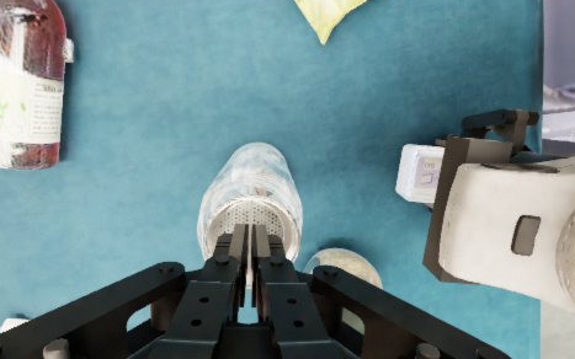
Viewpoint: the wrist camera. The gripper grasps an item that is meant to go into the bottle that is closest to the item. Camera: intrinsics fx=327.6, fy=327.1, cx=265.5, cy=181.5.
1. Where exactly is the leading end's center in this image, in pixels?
(250, 234)
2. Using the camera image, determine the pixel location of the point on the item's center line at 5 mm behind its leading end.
(250, 237)
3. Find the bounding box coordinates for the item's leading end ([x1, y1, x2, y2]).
[210, 195, 289, 270]
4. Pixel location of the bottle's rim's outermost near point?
(255, 186)
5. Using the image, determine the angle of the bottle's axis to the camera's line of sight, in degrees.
21°
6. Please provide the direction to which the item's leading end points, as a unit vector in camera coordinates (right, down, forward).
[-0.10, -0.19, 0.98]
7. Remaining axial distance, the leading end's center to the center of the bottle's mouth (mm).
4.5 mm
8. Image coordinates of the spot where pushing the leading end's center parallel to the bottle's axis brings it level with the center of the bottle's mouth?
(250, 231)
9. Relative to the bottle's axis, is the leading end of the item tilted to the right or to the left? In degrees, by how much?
left, 5°
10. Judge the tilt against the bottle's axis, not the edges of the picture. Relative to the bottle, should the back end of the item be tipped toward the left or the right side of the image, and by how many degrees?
Toward the left side, 5 degrees
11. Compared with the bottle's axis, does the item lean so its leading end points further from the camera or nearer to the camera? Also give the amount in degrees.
further, 2°
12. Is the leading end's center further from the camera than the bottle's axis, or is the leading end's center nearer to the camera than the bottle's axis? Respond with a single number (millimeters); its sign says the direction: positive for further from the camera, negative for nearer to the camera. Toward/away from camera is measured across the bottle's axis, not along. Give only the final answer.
-1.0
